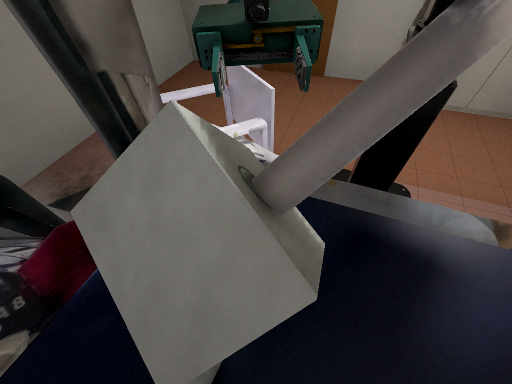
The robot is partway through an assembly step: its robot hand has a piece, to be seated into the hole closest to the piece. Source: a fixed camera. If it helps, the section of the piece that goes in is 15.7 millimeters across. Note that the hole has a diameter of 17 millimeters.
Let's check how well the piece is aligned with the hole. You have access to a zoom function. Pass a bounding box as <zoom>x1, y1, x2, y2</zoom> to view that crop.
<zoom>170, 70, 380, 280</zoom>
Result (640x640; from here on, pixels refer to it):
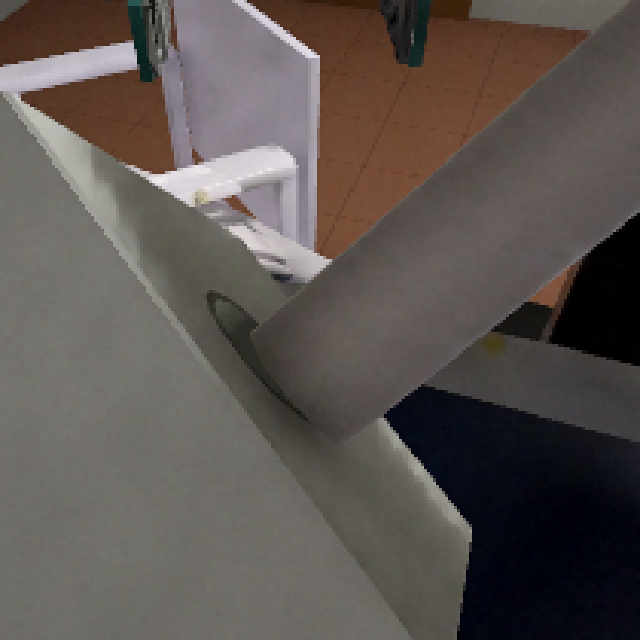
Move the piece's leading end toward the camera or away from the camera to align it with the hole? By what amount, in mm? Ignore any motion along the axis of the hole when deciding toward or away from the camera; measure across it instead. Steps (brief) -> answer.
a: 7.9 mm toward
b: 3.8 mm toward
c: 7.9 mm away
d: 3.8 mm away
Leading end at (299, 386), hole at (266, 356)
Gap along the axis ≈ 1.4 mm
Pushed straight in, it lands at (289, 395)
Its miss has a component of 7.4 px toward the camera
Scale that way ≈ 1.93 px/mm
Offset = 7.4 / 1.93 = 3.8 mm
Final answer: d
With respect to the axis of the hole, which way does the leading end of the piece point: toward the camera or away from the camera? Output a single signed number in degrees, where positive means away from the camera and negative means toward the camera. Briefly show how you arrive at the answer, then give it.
Leading end at (299, 386)
30 mm back along its center line: (527, 196)
If it were straight, that would be at (528, 196)
The difference has a component of 0.8 px away from the camera
At about 2.32 px/mm, that's 0.8 / 2.32 = 0.3 mm
Its rear end leans asin(0.3 / 30) = 1° that way, so its leading end points toward the camera
Final answer: -1
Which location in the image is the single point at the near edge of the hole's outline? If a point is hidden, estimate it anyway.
(251, 365)
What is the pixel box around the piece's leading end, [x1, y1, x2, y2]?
[250, 330, 347, 444]
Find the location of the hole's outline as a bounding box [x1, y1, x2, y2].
[215, 298, 314, 414]
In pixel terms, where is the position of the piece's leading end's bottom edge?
(347, 443)
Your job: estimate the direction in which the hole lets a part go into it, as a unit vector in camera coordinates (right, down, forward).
[-0.74, 0.63, 0.23]
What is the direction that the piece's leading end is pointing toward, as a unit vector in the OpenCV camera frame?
[-0.74, 0.63, 0.22]
